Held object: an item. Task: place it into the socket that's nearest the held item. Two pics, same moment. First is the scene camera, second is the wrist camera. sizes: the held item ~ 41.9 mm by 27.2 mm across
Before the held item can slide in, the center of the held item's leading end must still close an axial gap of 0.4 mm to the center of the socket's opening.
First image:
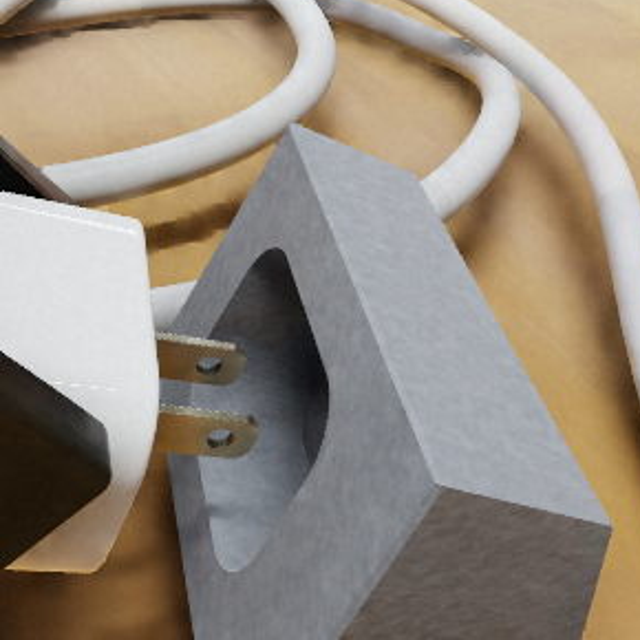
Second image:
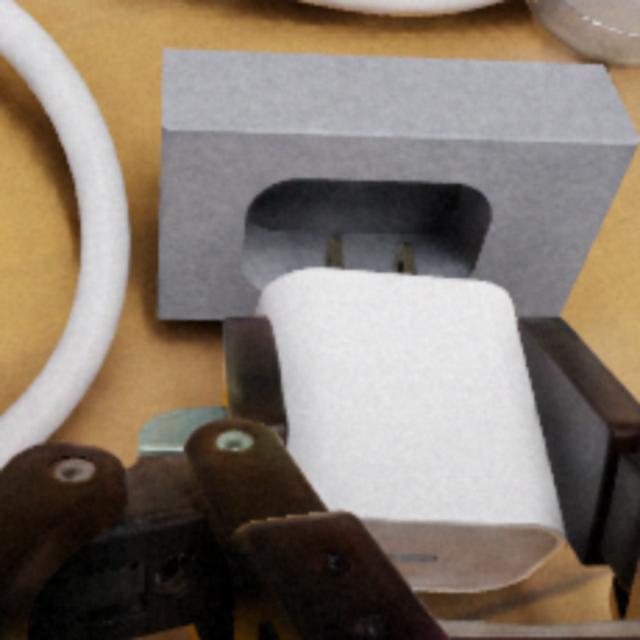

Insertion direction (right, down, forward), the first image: [0.75, 0.33, 0.57]
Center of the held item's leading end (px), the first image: (247, 401)
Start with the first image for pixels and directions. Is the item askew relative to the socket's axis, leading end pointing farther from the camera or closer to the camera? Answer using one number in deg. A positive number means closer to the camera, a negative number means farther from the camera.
4
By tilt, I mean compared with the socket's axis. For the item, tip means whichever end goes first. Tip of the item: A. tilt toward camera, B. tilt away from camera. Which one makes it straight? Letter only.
B
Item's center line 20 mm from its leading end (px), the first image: (82, 380)
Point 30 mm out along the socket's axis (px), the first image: (7, 333)
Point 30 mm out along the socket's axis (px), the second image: (387, 373)
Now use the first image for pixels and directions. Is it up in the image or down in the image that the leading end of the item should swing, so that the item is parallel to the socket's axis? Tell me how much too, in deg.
Down, 7 degrees
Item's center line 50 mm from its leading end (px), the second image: (403, 508)
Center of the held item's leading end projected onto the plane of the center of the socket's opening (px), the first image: (251, 402)
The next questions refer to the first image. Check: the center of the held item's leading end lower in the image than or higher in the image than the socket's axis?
Lower
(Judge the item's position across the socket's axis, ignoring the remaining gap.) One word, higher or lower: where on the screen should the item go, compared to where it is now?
higher
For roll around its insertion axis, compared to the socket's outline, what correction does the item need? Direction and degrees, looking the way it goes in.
Counterclockwise 6°
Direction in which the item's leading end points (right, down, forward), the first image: [0.82, 0.21, 0.53]
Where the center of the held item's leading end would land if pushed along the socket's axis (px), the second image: (366, 244)
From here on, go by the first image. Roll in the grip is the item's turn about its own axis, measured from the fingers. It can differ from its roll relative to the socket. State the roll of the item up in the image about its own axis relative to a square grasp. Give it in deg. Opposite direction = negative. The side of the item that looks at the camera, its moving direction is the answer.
-8
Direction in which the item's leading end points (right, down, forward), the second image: [-0.02, -0.83, 0.55]
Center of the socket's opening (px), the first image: (252, 397)
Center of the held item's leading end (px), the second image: (366, 246)
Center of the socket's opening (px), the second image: (363, 242)
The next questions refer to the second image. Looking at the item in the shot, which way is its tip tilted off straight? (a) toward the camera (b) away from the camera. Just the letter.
a
